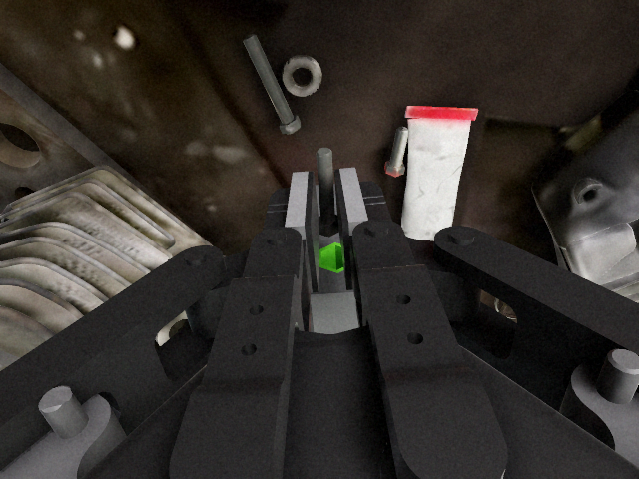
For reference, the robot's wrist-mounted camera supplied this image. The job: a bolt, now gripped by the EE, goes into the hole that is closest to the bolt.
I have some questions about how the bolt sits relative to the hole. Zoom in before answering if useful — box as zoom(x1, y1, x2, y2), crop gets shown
zoom(210, 100, 420, 310)
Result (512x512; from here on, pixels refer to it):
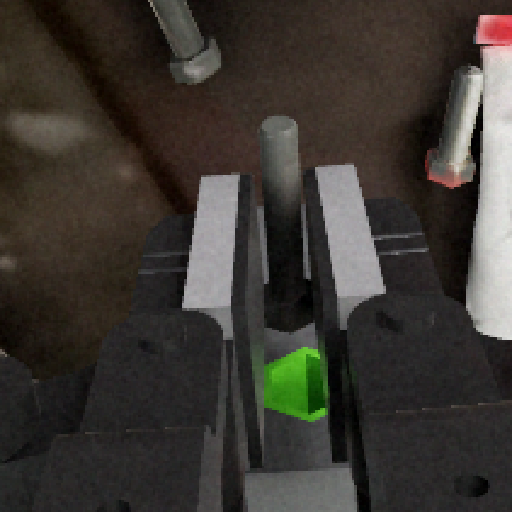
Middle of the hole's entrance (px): [307, 383]
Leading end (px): [289, 316]
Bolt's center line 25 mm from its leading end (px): [277, 159]
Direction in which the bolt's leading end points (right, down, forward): [0.07, 0.79, 0.61]
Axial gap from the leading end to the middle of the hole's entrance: 18 mm
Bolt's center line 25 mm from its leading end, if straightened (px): [281, 169]
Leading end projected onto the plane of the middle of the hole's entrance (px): [293, 402]
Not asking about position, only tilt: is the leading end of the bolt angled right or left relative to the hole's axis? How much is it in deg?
Right, 1°
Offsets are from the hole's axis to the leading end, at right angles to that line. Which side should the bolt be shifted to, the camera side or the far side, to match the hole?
The far side, 4 mm.
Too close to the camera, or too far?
Too close.
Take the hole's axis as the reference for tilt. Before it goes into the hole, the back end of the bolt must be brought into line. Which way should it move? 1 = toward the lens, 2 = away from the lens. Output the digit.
1
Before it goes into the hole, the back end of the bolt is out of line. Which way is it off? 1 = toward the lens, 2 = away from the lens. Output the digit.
2
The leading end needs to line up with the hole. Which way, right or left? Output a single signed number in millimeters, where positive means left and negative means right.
-2
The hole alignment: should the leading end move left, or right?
Right
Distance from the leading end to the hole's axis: 5 mm
